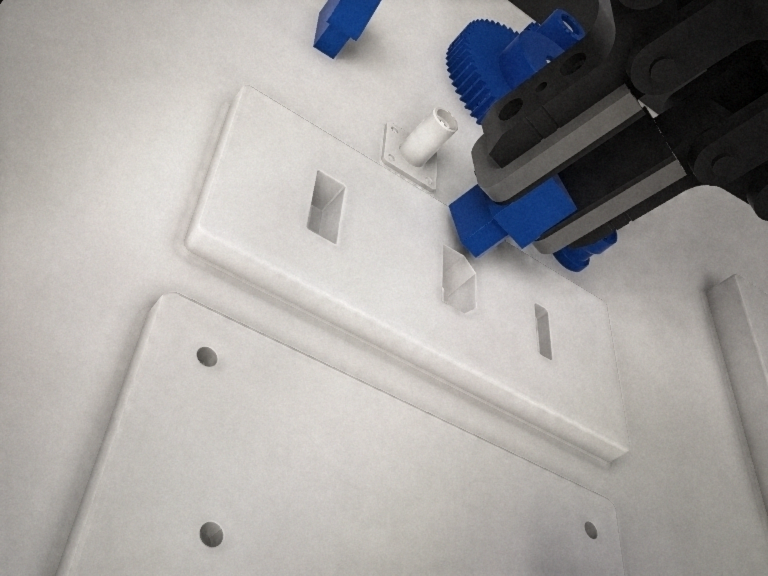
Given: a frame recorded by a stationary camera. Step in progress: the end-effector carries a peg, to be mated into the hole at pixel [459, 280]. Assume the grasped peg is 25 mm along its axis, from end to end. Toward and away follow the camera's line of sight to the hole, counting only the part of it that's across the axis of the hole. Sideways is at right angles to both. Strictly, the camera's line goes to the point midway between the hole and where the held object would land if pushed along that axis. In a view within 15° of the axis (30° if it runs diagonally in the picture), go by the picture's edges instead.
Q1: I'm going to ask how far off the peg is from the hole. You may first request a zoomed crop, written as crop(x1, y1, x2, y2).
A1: crop(350, 100, 570, 320)
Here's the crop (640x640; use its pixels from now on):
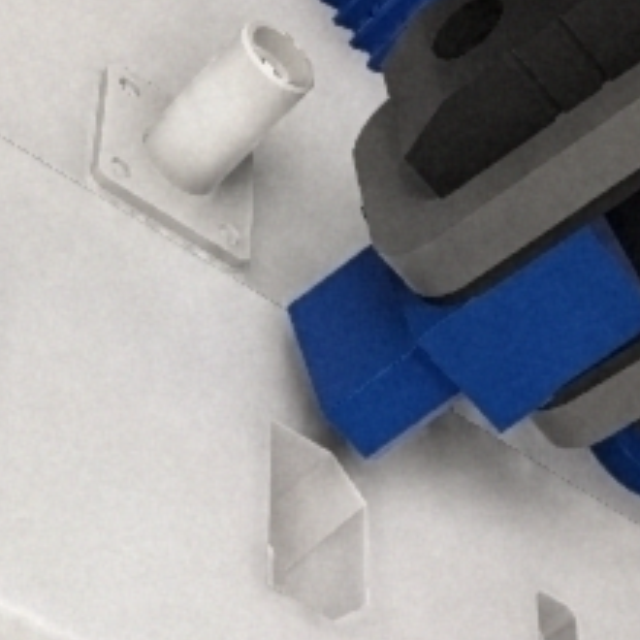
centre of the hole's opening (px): (319, 525)
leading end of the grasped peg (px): (332, 388)
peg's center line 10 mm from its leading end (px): (429, 317)
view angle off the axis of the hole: 56 deg
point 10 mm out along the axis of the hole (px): (400, 457)
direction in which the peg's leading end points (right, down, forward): [-0.77, 0.56, 0.32]
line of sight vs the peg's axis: 78 deg
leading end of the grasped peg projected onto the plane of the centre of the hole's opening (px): (302, 414)
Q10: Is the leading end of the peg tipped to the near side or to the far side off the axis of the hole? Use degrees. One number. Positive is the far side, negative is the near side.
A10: -20
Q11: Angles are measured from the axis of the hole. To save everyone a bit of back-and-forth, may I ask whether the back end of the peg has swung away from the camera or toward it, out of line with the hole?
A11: Away
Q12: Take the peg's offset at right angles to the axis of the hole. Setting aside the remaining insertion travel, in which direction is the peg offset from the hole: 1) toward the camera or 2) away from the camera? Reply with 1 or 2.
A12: 2
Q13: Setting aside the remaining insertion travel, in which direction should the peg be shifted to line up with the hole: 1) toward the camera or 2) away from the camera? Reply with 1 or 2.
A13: 1
